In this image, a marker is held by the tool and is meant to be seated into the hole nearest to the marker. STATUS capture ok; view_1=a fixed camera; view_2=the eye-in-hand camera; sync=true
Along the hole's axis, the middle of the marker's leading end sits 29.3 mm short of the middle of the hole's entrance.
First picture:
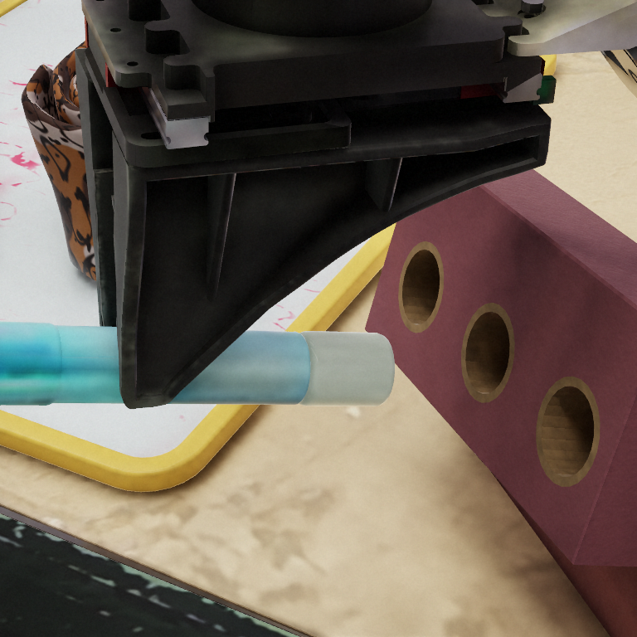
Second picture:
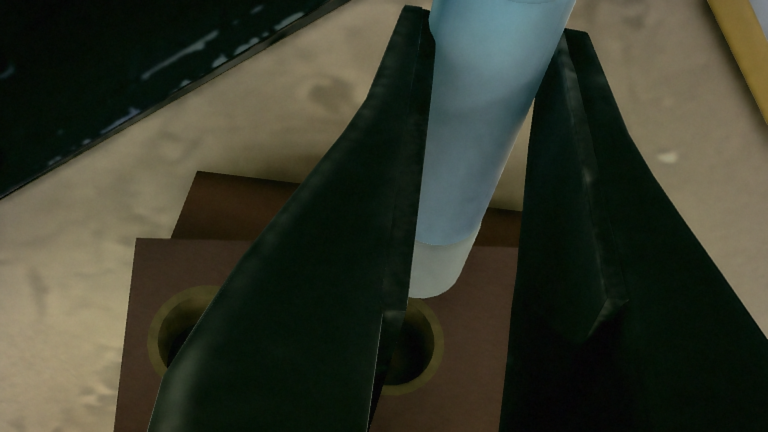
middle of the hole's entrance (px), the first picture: (487, 352)
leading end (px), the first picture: (381, 369)
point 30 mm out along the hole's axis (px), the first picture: (393, 343)
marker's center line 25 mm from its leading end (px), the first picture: (298, 368)
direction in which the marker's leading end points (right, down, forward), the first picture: [0.92, 0.03, 0.38]
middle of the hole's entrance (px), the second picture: (389, 340)
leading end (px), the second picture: (416, 261)
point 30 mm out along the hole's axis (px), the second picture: (404, 299)
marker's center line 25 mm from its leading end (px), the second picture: (435, 204)
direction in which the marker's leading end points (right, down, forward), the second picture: [-0.12, 0.51, 0.85]
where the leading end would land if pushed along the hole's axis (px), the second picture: (400, 305)
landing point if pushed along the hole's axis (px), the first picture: (472, 378)
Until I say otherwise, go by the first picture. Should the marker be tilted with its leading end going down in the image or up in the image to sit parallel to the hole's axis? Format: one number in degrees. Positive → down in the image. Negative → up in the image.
+4
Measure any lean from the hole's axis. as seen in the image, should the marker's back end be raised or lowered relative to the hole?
it should be raised.
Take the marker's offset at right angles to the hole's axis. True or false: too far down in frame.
True
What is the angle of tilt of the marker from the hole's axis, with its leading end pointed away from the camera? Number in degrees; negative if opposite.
-2
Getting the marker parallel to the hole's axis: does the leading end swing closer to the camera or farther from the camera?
farther
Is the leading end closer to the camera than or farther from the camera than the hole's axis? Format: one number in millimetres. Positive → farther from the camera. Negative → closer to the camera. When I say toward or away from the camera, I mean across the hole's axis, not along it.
+6.8
